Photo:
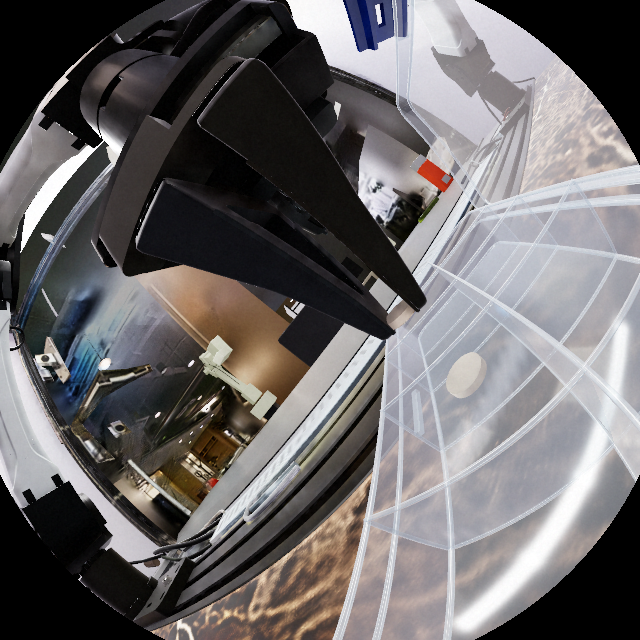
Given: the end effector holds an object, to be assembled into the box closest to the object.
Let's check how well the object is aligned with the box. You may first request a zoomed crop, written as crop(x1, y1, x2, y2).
crop(310, 210, 540, 440)
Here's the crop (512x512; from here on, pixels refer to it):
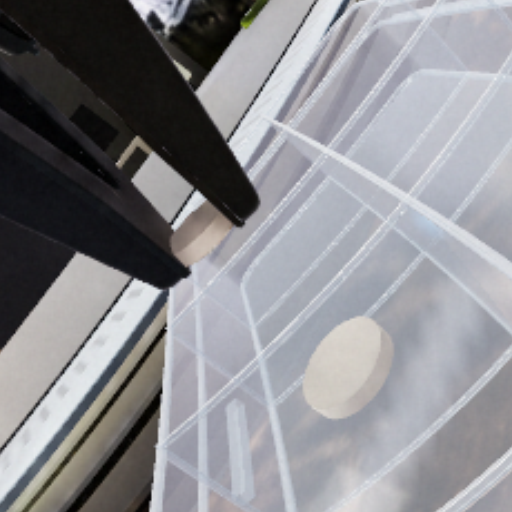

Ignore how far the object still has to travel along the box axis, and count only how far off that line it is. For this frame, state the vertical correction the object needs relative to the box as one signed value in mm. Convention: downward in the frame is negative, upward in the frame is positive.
+4.8 mm

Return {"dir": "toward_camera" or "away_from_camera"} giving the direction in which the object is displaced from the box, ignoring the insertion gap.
{"dir": "toward_camera"}

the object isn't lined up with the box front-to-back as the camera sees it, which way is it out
forward, toward the camera
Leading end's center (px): (213, 242)
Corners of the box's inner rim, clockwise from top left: (285, 130), (324, 152), (169, 326), (172, 264)
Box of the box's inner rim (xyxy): [169, 130, 324, 326]
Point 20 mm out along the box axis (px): (129, 131)
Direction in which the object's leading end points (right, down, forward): [0.73, 0.68, 0.03]
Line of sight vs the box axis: 76 degrees
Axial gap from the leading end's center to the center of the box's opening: 1.2 mm
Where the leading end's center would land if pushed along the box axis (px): (219, 247)
